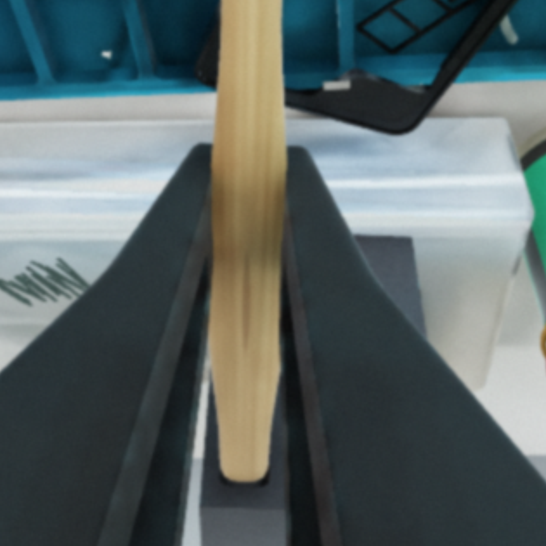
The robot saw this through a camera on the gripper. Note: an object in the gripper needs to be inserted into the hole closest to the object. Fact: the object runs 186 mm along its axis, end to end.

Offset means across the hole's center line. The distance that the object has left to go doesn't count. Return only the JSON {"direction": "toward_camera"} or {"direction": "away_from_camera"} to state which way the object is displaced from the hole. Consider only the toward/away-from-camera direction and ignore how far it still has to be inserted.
{"direction": "toward_camera"}
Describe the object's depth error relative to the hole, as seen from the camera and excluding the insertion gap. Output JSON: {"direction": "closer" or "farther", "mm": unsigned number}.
{"direction": "closer", "mm": 2.3}
